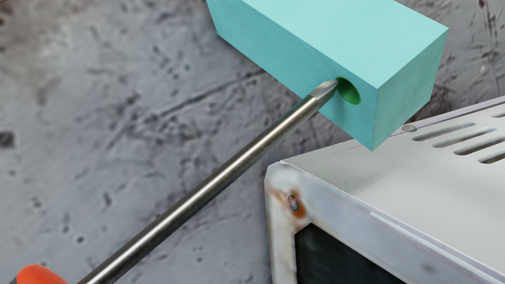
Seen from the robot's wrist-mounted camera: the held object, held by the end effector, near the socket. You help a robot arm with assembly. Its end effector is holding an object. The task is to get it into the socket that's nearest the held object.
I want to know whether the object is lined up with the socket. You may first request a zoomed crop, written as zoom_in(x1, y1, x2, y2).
zoom_in(280, 30, 380, 130)
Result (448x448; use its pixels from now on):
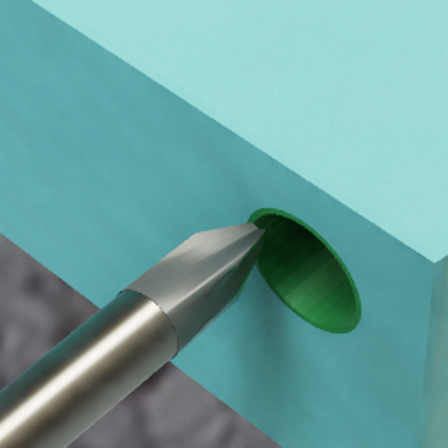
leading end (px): (258, 232)
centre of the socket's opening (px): (302, 271)
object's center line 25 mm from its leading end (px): (16, 432)
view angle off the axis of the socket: 63°
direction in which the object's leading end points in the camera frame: [0.73, -0.59, 0.35]
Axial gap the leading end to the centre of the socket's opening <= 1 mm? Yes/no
yes
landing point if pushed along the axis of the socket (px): (264, 227)
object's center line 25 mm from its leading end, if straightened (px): (1, 441)
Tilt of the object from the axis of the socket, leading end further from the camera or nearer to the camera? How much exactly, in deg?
further, 7°
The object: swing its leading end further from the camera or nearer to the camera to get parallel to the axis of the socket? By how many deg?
nearer, 7°
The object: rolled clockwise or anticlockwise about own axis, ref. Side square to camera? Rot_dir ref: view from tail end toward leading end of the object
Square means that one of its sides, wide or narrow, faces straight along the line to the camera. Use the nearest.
anticlockwise
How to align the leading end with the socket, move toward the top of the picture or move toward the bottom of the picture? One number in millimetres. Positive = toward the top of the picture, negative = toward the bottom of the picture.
-4.2
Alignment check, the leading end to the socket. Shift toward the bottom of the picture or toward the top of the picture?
down
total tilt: 7°
